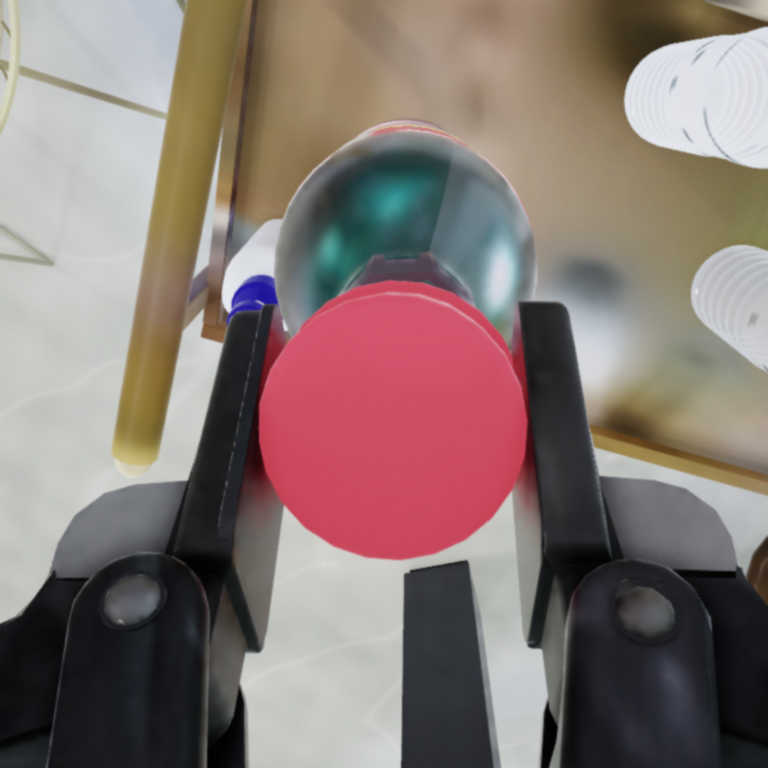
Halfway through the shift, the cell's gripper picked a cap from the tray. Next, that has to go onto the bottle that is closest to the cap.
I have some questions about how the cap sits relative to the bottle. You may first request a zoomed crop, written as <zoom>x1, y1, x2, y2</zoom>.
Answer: <zoom>270, 160, 730, 620</zoom>
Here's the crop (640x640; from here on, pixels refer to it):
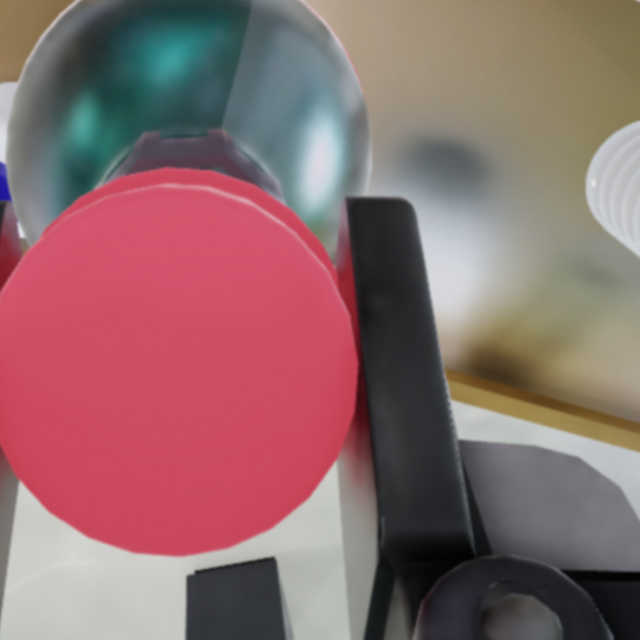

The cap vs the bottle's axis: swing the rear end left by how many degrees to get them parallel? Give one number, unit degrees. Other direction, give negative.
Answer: -1.5

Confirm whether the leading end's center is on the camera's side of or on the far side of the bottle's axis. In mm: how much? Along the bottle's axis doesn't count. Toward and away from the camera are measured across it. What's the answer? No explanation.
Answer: 0.1 mm to the camera's side

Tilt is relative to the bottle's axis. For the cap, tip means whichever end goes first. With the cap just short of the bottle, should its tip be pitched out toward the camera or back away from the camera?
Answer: Out toward the camera

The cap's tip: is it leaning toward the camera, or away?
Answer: away

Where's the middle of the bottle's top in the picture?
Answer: (188, 257)

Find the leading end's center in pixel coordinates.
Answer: (177, 339)

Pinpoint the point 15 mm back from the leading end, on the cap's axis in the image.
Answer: (171, 365)

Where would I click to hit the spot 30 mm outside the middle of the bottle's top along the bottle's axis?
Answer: (184, 351)

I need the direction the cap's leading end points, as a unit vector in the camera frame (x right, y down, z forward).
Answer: [0.05, -0.12, 0.99]

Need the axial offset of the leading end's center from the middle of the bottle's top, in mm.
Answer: 27.0

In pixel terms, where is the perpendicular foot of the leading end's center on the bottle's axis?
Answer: (185, 340)

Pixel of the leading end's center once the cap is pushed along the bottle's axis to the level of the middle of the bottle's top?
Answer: (182, 257)

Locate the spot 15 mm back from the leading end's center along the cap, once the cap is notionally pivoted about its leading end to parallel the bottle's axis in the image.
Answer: (174, 403)
